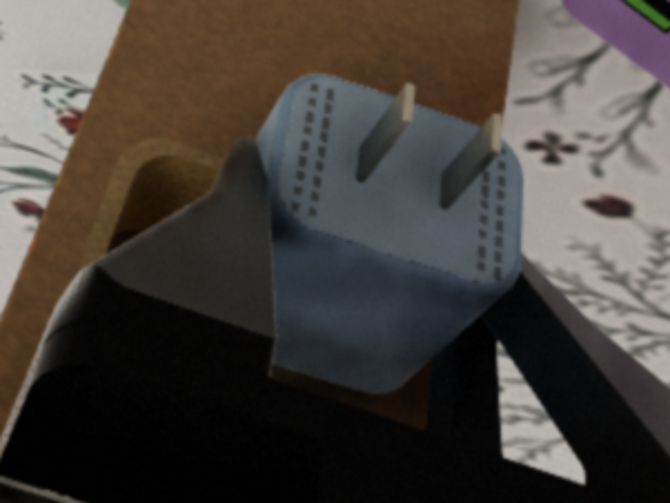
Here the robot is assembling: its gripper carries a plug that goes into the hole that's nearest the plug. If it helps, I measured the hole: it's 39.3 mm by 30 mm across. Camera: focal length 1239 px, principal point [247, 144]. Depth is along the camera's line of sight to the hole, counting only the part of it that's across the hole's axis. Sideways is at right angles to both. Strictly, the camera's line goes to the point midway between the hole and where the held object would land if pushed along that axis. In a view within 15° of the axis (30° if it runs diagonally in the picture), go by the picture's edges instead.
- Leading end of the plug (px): [306, 296]
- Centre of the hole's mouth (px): [231, 254]
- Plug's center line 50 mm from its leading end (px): [437, 136]
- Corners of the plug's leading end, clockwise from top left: [212, 190], [418, 255], [405, 407], [180, 341]
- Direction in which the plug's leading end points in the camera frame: [-0.31, 0.53, 0.79]
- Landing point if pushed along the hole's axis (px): [305, 297]
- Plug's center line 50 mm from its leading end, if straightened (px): [433, 136]
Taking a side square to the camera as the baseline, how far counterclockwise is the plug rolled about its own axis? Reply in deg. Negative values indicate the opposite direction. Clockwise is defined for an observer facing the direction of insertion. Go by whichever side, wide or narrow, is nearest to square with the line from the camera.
27
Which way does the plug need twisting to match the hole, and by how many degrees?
Clockwise, 5°
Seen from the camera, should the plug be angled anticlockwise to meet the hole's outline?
No
